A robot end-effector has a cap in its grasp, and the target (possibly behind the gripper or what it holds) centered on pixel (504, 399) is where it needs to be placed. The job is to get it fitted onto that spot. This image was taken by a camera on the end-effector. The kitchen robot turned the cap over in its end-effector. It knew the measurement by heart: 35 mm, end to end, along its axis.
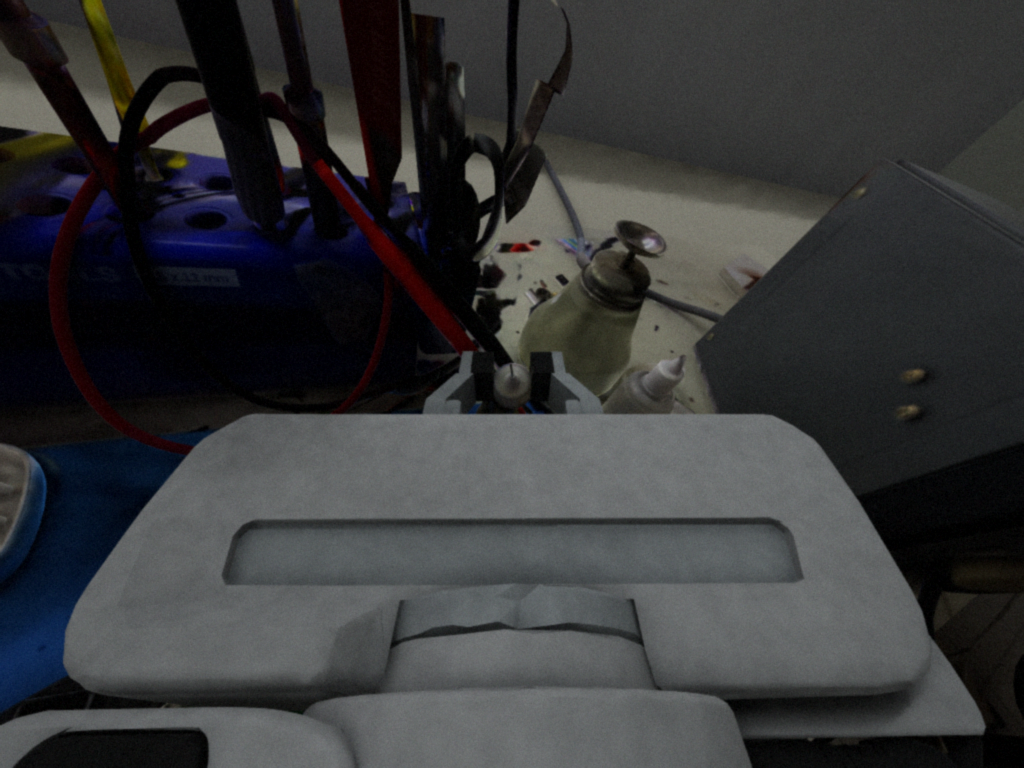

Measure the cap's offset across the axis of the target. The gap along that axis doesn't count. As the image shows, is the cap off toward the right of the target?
Yes

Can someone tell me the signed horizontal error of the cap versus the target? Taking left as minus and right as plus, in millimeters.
+1.1 mm

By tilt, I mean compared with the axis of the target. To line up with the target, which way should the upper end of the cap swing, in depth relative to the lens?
Away from the lens

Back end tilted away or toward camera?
toward

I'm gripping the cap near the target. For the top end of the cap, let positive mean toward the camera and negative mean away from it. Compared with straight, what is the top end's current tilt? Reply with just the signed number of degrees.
23.8

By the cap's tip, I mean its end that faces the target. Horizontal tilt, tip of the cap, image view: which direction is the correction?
Left

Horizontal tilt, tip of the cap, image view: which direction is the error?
Right

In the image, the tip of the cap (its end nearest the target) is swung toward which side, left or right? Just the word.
right

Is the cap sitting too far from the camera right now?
Yes

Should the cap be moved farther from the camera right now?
No

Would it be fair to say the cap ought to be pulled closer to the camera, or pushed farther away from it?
pulled
